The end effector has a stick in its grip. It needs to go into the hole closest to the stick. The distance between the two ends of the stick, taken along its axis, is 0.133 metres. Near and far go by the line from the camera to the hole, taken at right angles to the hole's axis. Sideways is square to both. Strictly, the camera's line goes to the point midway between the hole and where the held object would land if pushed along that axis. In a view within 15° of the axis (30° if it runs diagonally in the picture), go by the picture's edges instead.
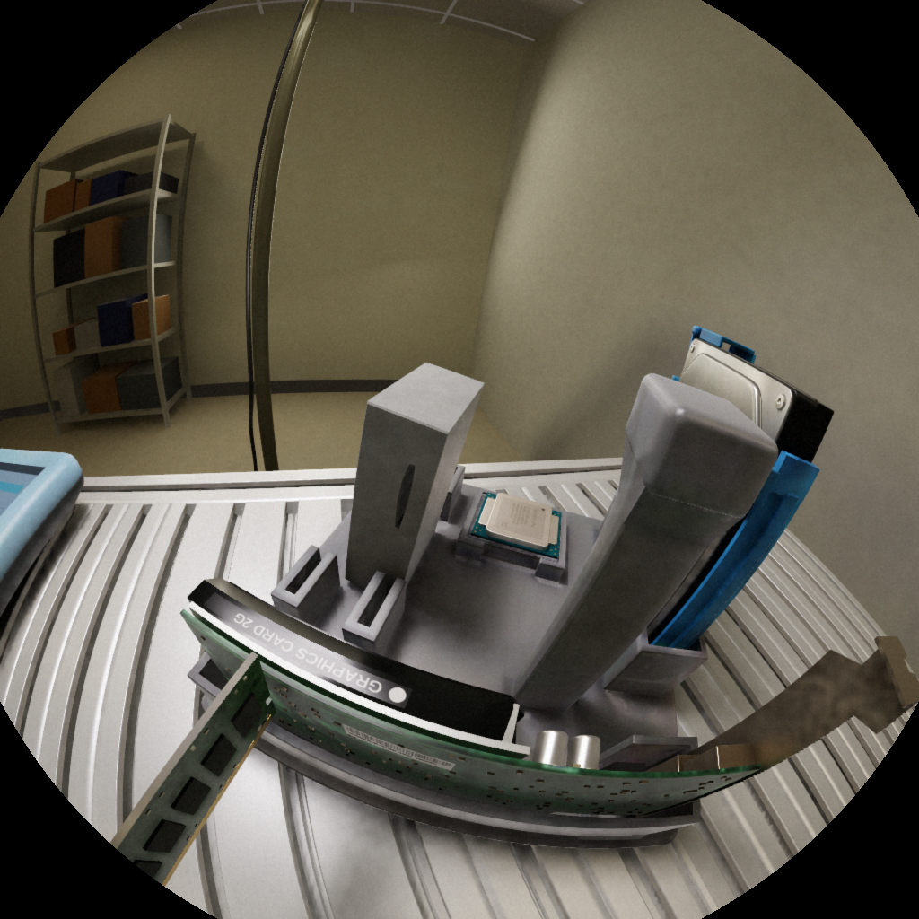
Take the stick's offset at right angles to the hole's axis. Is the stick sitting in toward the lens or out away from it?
in
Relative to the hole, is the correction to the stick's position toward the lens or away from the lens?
Away from the lens
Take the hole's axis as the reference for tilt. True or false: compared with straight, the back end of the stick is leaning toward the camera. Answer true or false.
true
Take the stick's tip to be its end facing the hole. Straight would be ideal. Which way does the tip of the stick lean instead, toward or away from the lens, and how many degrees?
Away from the lens, 5°
